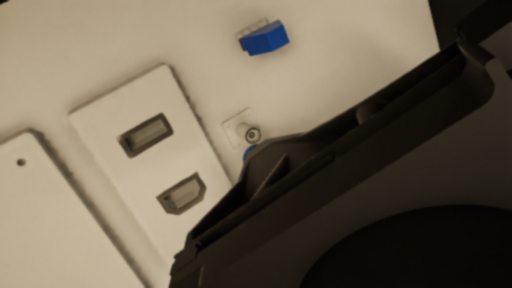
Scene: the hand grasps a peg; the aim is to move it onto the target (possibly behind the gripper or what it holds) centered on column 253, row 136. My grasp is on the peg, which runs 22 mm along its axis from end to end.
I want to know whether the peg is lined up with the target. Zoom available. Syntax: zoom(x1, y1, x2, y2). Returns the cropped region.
zoom(200, 110, 300, 210)
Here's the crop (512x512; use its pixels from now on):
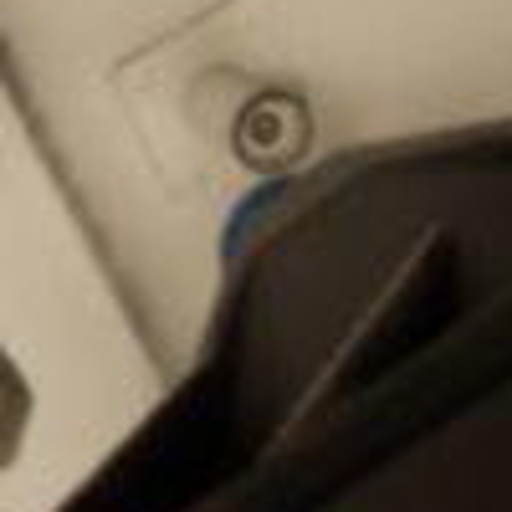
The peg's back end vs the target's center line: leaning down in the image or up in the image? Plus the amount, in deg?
1° up
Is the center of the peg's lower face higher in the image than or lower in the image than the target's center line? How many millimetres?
8 mm lower
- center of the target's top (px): [274, 133]
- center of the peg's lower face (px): [292, 248]
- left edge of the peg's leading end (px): [216, 255]
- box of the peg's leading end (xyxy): [217, 171, 365, 323]
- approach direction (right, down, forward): [-0.39, -0.24, 0.89]
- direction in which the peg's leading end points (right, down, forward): [-0.31, -0.23, 0.92]
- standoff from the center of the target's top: 14 mm
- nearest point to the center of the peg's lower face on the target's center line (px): [330, 166]
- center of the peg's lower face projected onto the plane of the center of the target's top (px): [238, 210]
